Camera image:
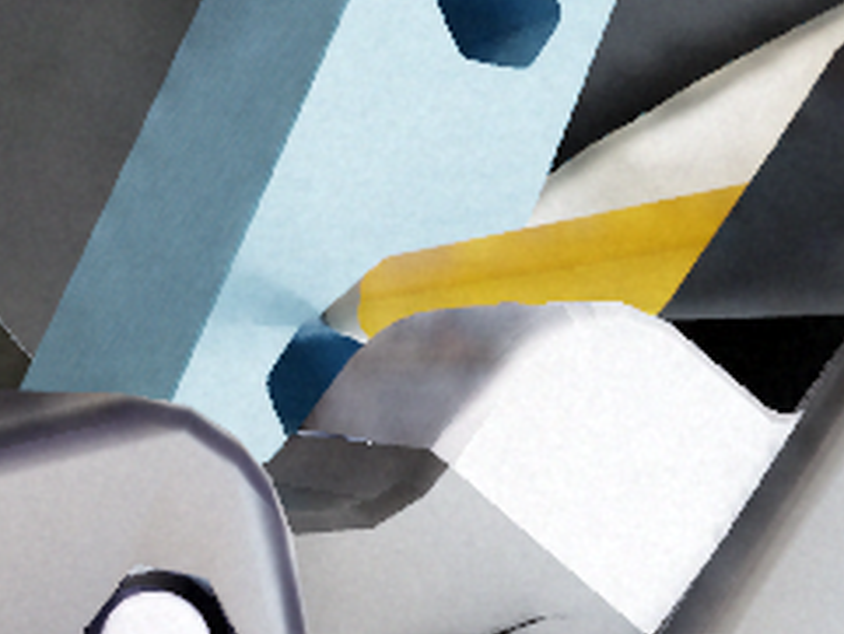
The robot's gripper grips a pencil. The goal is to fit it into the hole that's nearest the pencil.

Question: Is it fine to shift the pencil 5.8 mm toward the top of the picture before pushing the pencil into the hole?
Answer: Not yet. That move goes the wrong way. Move the pencil 5.8 mm toward the bottom of the picture. Then guide it straight in.
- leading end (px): [324, 318]
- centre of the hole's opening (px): [337, 391]
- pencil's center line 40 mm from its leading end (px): [580, 278]
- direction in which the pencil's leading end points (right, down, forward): [-0.39, 0.23, 0.89]
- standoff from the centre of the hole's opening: 0.6 mm
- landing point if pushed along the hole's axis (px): [322, 318]
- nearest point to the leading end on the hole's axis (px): [340, 391]
